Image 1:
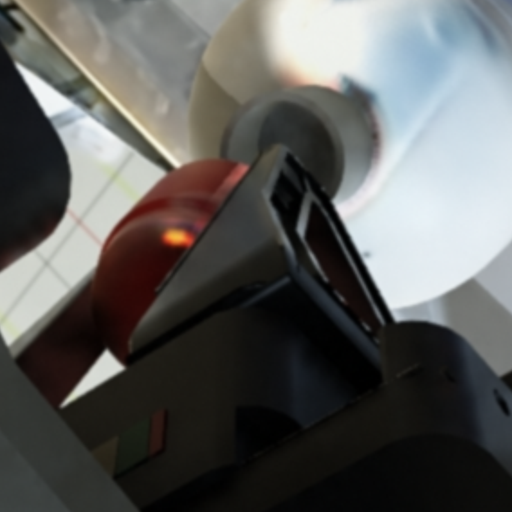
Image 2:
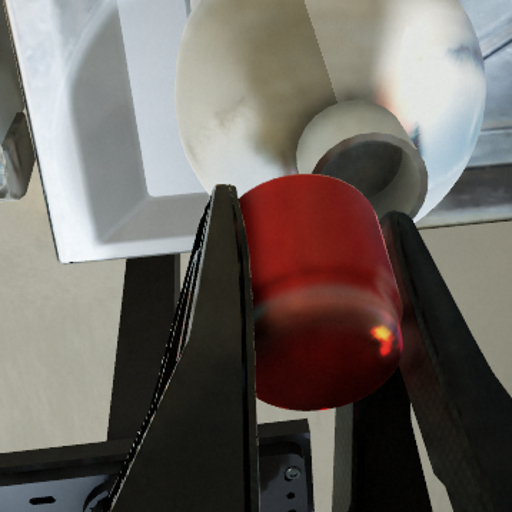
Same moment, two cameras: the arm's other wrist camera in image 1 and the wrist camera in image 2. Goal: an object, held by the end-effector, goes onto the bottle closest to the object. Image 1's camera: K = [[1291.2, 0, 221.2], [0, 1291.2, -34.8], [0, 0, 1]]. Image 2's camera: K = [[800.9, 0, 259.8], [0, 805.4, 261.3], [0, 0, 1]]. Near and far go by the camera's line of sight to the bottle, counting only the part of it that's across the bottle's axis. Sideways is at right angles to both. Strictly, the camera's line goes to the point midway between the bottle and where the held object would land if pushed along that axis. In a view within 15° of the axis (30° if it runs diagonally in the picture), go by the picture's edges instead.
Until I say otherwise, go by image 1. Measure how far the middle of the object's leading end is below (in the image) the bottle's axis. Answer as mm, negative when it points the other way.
8.7
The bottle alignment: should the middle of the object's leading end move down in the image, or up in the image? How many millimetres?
8.7 mm up
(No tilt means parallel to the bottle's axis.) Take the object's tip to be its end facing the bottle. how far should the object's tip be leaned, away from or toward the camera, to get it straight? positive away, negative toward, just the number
-5°
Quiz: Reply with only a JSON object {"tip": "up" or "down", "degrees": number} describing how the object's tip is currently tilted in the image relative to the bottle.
{"tip": "up", "degrees": 11}
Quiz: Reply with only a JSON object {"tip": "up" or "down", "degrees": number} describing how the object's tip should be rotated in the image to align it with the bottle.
{"tip": "down", "degrees": 11}
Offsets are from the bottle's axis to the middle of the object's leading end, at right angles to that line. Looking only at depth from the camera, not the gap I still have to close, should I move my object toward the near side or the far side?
Toward the near side.
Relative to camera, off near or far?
Far
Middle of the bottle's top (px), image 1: (280, 158)
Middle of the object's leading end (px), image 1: (222, 239)
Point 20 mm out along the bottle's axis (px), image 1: (234, 174)
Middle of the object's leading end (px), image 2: (296, 233)
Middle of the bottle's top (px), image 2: (368, 190)
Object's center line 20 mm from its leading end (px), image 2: (312, 318)
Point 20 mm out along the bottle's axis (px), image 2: (392, 245)
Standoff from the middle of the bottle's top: 8.3 mm
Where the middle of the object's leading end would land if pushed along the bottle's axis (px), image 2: (291, 210)
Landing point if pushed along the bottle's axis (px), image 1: (241, 230)
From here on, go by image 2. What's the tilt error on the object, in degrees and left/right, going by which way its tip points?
4° right
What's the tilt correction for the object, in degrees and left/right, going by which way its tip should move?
4° left
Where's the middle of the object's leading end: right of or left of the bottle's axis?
Left
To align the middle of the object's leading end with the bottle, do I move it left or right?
Right
